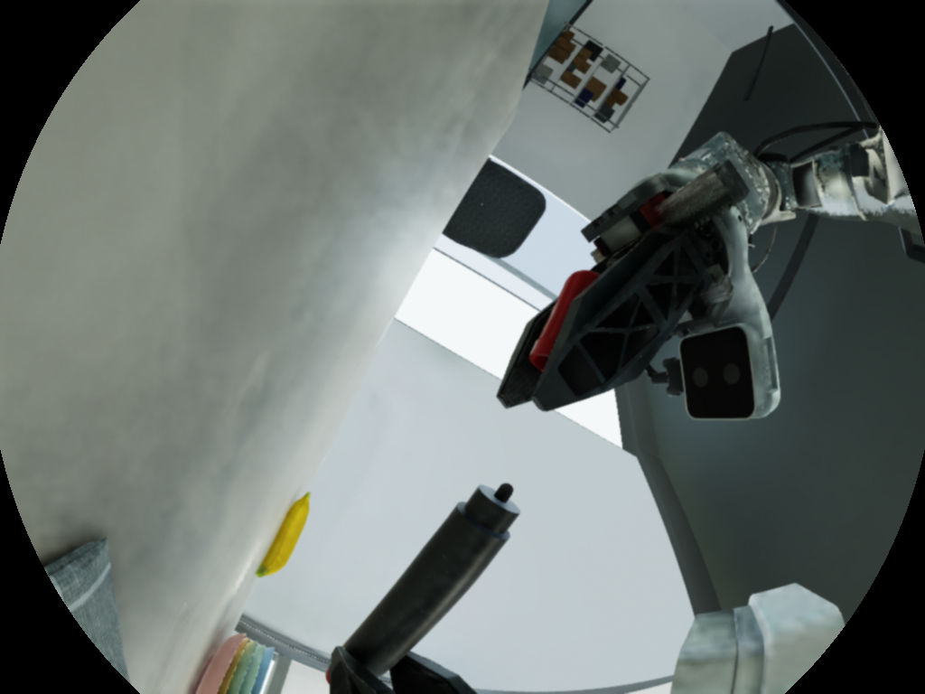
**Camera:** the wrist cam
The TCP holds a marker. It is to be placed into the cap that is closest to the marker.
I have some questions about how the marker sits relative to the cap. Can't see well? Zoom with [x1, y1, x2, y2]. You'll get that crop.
[330, 290, 680, 640]
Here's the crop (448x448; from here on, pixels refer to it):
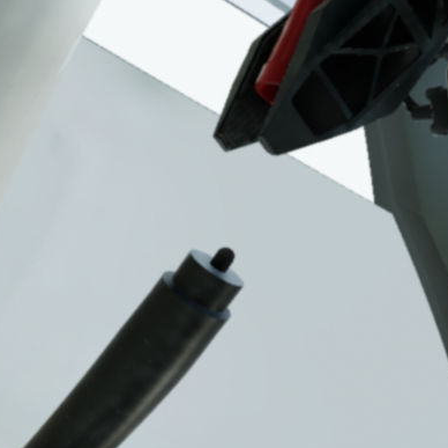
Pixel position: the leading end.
[230, 248]
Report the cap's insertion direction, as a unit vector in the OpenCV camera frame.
[0.46, -0.85, 0.25]
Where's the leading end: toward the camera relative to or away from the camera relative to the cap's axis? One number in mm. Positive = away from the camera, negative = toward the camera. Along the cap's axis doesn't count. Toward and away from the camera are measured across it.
0
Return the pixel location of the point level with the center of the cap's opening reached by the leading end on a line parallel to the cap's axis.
[298, 104]
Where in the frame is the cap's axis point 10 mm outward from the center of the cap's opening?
[272, 139]
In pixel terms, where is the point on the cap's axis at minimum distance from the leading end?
[221, 244]
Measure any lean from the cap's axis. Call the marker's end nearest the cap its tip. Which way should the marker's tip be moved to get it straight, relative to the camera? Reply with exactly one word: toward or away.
away
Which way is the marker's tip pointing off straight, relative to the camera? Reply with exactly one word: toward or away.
toward
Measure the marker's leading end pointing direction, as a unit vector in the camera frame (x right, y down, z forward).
[0.54, -0.83, 0.10]
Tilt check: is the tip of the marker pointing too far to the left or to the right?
right
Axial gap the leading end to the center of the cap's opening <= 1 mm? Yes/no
No
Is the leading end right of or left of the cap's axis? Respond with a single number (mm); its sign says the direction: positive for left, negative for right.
-2
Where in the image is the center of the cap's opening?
[290, 101]
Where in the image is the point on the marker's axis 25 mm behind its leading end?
[167, 334]
